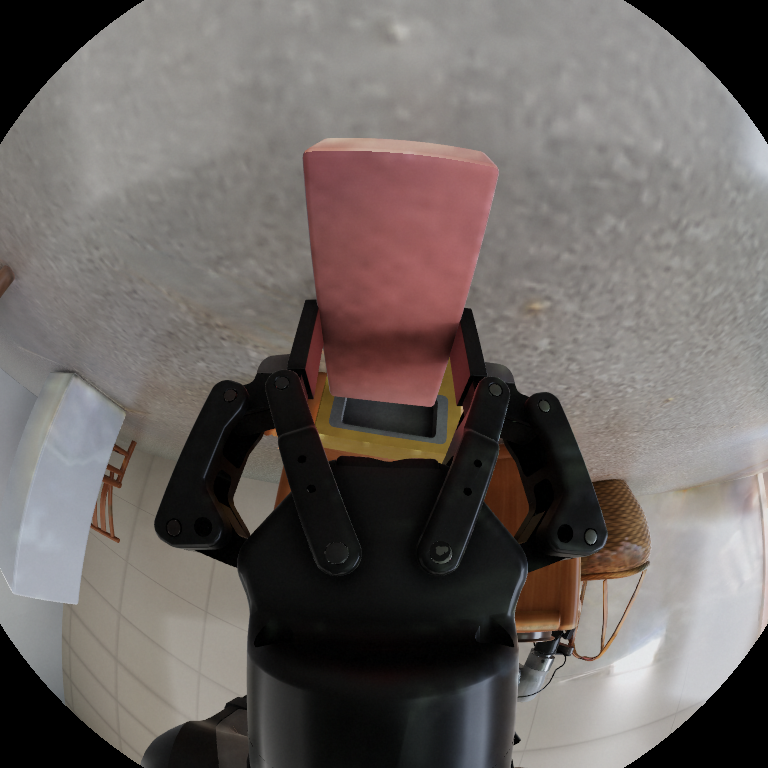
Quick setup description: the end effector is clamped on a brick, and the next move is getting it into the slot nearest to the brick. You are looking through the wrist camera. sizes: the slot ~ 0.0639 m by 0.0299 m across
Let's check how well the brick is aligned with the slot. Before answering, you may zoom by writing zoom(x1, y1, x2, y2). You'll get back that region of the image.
zoom(130, 50, 540, 460)
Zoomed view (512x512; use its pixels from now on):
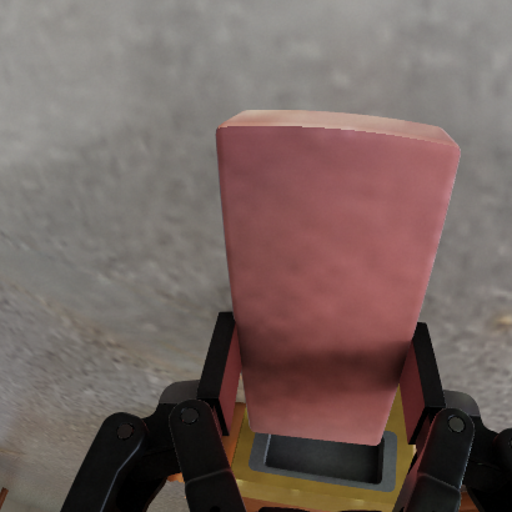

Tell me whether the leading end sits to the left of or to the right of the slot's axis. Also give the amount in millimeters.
8.3 mm left

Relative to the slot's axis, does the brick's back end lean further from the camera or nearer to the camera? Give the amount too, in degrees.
6 degrees further

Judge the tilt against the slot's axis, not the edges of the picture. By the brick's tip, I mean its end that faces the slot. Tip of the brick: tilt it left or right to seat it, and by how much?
Left by 5°

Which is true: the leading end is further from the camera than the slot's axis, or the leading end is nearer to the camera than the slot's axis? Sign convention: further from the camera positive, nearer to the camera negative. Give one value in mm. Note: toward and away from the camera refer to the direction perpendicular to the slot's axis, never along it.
0.1

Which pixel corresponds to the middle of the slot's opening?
(325, 450)

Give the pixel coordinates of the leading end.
(316, 418)

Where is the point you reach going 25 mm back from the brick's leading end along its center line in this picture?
(319, 383)

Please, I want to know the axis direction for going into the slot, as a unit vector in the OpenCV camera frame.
[-0.10, 0.49, 0.86]

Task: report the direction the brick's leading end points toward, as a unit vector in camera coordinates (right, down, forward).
[-0.05, 0.59, 0.80]

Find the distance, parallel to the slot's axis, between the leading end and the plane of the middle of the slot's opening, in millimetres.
30.7 mm

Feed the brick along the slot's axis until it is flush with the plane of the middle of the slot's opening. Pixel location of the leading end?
(311, 446)

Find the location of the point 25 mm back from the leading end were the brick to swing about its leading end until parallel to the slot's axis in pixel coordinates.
(323, 389)
